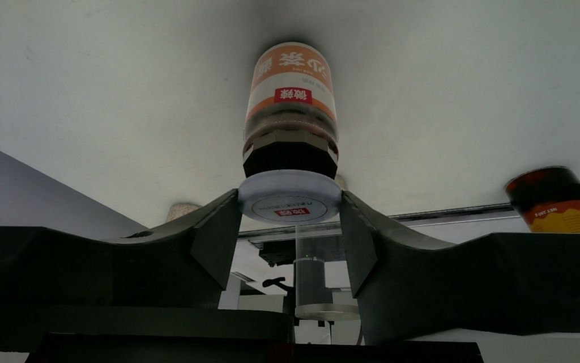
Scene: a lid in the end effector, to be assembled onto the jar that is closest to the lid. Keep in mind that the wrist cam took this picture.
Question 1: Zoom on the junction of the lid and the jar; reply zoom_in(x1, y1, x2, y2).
zoom_in(200, 100, 380, 280)
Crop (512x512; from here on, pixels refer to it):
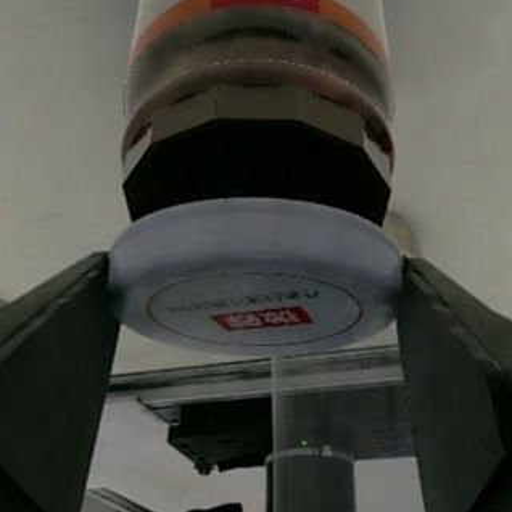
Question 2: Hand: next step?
Swing the lid's rear end 8 degrees toward the viewer, pivoting on its leading end. Shift the lid 11.6 mm toward the viewer. Then push it straight on.
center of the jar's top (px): (256, 209)
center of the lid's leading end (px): (255, 266)
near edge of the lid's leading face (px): (257, 196)
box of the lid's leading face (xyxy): [109, 196, 402, 315]
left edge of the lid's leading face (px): (110, 264)
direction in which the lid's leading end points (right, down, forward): [0.01, -0.90, 0.44]
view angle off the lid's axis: 67 degrees
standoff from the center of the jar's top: 6.9 mm
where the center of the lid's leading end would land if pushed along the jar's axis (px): (256, 240)
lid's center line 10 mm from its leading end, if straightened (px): (254, 307)
